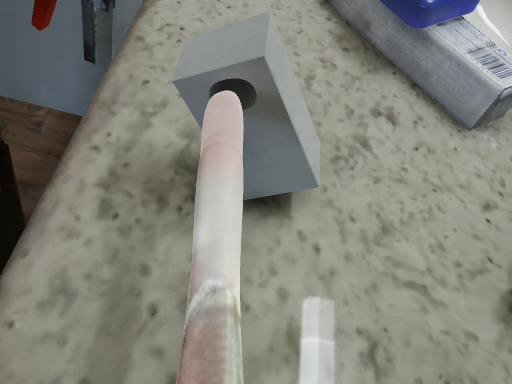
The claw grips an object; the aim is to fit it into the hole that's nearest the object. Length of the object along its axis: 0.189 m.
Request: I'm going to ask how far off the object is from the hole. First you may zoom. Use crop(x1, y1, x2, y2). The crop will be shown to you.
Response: crop(120, 20, 280, 180)
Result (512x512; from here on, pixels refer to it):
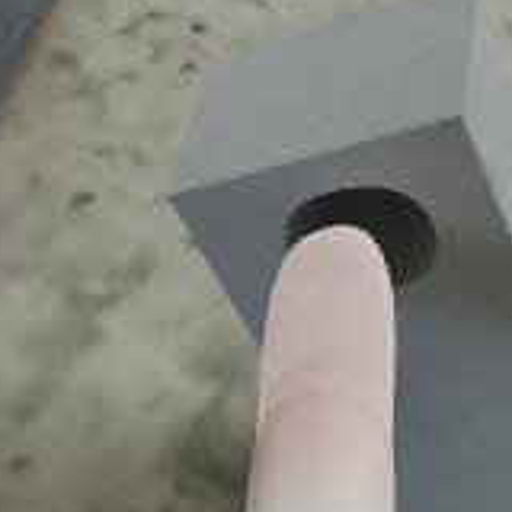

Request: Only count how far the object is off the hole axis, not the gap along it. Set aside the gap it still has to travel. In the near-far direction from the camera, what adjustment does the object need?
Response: Move it nearer the camera.

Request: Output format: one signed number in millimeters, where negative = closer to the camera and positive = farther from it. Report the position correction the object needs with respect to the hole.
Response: -1

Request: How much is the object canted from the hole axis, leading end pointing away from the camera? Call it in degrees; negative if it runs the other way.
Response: 4.6

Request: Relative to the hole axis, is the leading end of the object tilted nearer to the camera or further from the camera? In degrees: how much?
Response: further, 4.6°

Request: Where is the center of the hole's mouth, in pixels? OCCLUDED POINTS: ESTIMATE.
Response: (361, 242)

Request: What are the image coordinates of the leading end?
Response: (334, 246)

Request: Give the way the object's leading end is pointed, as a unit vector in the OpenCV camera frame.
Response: [-0.01, -0.72, 0.69]

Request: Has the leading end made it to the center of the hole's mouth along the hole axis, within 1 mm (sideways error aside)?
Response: yes

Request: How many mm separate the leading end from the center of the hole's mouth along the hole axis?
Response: 1 mm

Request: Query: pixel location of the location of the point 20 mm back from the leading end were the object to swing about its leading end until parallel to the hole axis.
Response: (304, 388)

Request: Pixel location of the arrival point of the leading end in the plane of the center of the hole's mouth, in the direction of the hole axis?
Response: (335, 241)

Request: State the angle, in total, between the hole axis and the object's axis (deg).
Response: 6.9°
